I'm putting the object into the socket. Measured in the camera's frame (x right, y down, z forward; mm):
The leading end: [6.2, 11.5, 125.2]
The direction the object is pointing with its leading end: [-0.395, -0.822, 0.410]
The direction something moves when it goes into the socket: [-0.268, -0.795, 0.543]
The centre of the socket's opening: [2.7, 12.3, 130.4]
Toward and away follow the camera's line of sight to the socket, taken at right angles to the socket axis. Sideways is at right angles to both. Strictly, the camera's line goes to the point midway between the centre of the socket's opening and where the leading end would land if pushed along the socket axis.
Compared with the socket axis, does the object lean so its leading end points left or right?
Left

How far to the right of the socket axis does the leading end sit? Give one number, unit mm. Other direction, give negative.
+3.6

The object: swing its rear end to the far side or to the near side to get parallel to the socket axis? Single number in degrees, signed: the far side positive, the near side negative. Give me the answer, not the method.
-8.6

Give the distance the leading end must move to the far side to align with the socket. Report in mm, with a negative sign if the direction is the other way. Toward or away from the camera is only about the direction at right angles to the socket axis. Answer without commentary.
+4.2
